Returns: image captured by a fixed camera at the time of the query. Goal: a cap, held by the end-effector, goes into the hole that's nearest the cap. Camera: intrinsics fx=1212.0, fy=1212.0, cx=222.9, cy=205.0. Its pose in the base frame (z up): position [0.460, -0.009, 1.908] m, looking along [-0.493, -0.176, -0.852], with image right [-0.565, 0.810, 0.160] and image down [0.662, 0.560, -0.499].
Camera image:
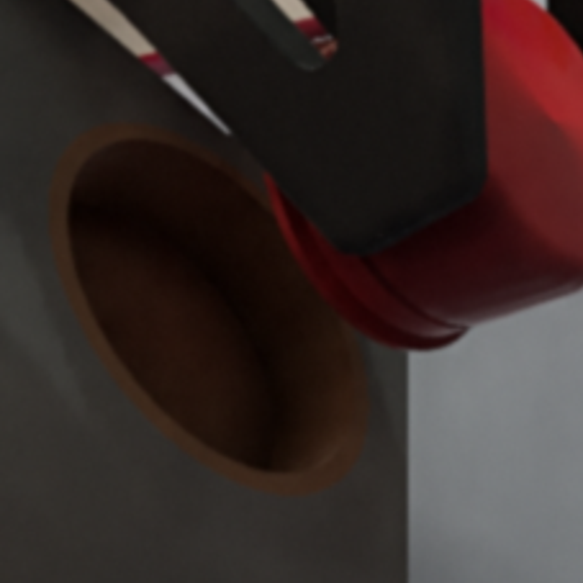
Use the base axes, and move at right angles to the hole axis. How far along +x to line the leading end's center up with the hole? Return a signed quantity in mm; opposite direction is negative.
+6.6
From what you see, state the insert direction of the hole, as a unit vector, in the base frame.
[0.49, -0.33, -0.81]
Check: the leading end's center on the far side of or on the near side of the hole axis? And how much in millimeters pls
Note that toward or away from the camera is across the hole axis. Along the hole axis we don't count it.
Far side, 8.2 mm
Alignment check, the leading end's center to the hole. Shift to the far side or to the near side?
Near side
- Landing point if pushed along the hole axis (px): (261, 279)
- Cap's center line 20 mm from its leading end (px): (543, 118)
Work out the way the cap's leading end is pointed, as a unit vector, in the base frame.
[0.28, -0.48, -0.83]
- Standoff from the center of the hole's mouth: 16.4 mm
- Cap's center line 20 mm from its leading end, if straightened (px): (533, 75)
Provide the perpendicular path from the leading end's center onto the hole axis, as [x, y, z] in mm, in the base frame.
[6.6, -1.5, 4.7]
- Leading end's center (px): (373, 195)
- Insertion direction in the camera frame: [-0.67, 0.55, 0.50]
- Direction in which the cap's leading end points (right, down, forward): [-0.68, 0.34, 0.65]
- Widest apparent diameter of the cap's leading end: 329 px
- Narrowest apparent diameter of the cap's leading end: 186 px
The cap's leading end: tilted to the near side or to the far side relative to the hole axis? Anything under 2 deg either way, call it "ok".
Far side
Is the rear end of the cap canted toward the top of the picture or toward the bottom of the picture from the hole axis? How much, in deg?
Down, 10.4 deg
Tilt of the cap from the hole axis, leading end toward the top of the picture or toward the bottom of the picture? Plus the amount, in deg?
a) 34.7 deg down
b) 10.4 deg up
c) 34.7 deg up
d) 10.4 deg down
b
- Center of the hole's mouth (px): (221, 296)
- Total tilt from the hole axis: 14.9 deg
